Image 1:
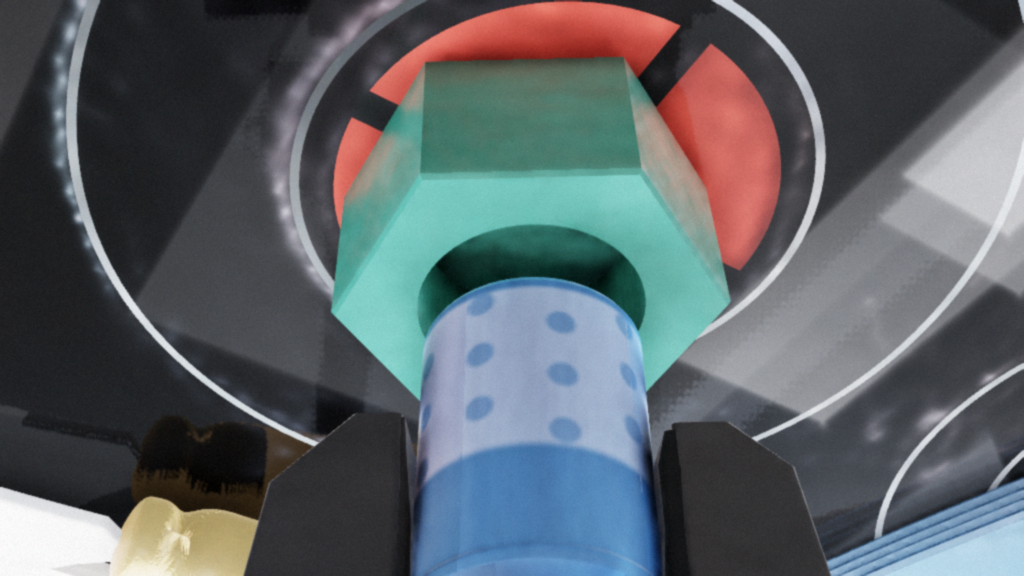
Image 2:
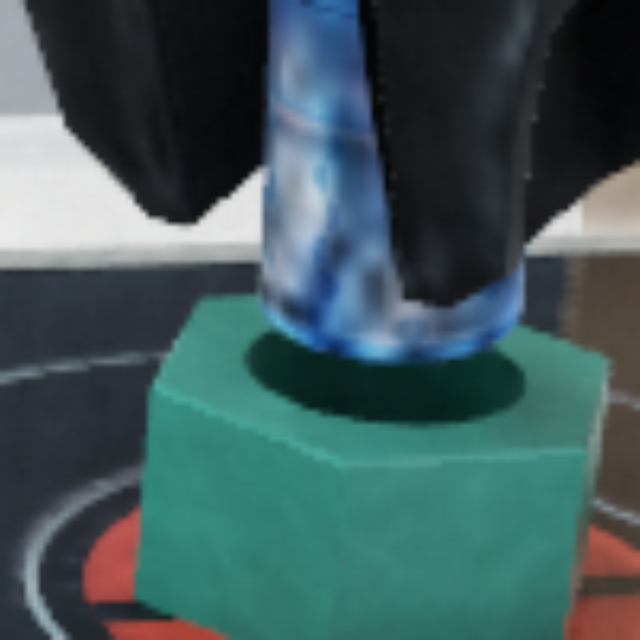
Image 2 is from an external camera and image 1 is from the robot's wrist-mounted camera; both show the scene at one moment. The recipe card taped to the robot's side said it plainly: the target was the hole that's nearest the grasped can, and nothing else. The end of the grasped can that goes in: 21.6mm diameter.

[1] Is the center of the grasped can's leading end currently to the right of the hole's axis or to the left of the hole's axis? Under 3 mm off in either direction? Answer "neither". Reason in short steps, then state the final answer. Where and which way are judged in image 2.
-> Leading end at (389, 313), hole at (385, 369)
Gap along the axis ≈ 5.0 mm
Pushed straight in, it lands at (383, 369)
Its miss has a component of 2.0 px left
Scale that way ≈ 12.11 px/mm
Offset = 2.0 / 12.11 = 0.2 mm
So: neither
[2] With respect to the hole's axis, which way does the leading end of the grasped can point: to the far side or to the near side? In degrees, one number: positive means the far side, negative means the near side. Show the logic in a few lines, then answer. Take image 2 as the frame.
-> If it were straight, the grasped can would be seen about 69° from end-on
It's seen about 67° from end-on
Its tail end leans 69 - 67 = 2° to the near side, so its leading end points to the far side
So: 2
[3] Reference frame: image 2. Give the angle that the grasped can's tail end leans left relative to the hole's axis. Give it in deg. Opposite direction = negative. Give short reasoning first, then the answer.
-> Leading end at (389, 313)
10 mm back along its center line: (395, 200)
If it were straight, that would be at (401, 199)
The difference has a component of 6.0 px left
At about 12.3 px/mm, that's 6.0 / 12.3 = 0.5 mm
Its tail end leans asin(0.5 / 10) = 3° that way, so its leading end points right
So: 3
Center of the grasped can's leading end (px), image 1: (532, 347)
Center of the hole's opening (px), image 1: (531, 310)
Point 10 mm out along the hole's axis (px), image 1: (535, 383)
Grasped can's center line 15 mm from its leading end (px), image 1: (534, 472)
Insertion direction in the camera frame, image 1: [-0.03, -0.69, 0.72]
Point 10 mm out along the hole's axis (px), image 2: (397, 256)
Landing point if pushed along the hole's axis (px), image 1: (530, 311)
